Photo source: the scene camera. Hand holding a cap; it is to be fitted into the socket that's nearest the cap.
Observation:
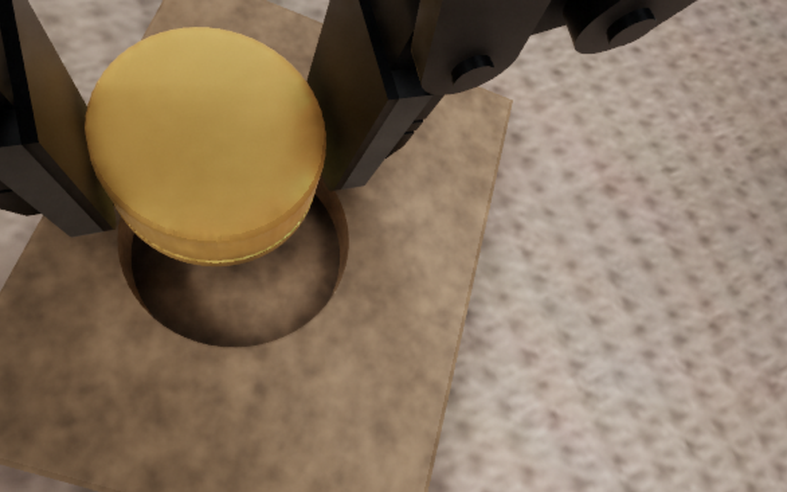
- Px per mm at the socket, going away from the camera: 4.7
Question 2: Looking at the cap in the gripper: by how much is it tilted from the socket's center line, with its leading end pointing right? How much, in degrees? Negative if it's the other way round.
-0.9
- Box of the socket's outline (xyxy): [118, 135, 348, 347]
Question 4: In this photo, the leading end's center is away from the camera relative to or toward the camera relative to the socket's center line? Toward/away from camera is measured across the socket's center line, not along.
Away
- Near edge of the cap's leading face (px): (227,266)
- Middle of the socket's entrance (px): (238,234)
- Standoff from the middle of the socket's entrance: 4 mm
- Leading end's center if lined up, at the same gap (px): (238,228)
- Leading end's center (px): (216,169)
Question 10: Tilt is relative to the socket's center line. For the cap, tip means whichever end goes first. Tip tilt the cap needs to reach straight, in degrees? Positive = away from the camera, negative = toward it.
-4.0°
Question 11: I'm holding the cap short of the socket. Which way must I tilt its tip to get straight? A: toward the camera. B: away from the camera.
A
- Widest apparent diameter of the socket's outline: 231 px
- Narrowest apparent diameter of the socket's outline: 212 px
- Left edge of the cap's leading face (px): (108,175)
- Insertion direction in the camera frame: [-0.21, 0.27, 0.94]
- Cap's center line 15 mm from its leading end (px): (212,134)
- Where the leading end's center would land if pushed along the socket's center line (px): (218,177)
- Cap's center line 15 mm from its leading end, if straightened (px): (210,129)
